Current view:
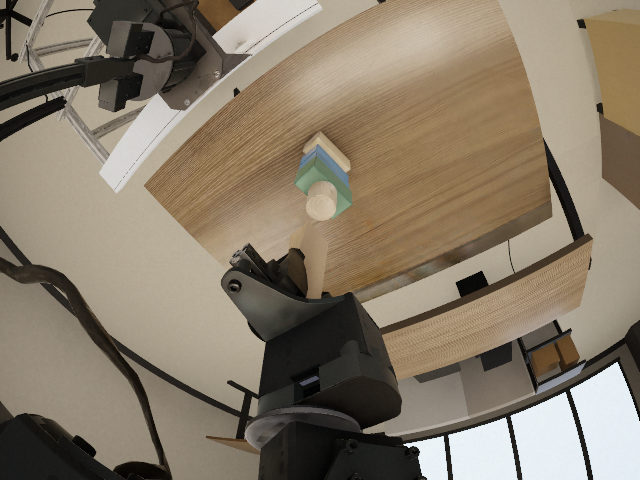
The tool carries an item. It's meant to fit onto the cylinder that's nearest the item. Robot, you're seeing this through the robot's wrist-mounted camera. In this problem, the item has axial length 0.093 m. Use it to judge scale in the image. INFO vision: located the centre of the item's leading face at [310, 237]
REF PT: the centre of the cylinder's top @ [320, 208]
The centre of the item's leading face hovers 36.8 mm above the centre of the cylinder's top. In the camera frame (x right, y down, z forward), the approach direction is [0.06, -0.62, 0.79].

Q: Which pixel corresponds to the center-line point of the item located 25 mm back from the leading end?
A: [308, 251]
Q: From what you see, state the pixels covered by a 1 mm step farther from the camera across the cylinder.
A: 0.9
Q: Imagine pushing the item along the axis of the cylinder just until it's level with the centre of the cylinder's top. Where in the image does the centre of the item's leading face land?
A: [313, 214]
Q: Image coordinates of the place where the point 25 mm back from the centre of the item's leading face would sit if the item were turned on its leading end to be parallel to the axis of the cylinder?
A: [307, 257]
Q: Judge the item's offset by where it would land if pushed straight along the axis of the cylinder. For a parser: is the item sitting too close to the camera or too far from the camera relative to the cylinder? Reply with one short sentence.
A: It is too far from the camera.
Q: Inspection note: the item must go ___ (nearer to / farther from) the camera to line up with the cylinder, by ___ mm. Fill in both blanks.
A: Nearer to, 8.1 mm
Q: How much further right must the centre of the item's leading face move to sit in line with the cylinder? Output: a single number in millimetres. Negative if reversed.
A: 6.1
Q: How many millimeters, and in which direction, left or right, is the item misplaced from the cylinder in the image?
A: 6.1 mm, left
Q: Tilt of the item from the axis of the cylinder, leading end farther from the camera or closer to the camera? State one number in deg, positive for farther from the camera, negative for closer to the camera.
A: 13
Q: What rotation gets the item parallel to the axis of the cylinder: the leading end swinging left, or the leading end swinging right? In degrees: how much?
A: 1° right
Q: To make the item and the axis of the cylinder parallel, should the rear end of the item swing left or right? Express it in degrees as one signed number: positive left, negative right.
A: 1
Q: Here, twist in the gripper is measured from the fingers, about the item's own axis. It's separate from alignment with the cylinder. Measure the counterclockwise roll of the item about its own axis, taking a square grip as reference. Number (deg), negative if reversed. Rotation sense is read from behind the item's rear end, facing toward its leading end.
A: 6
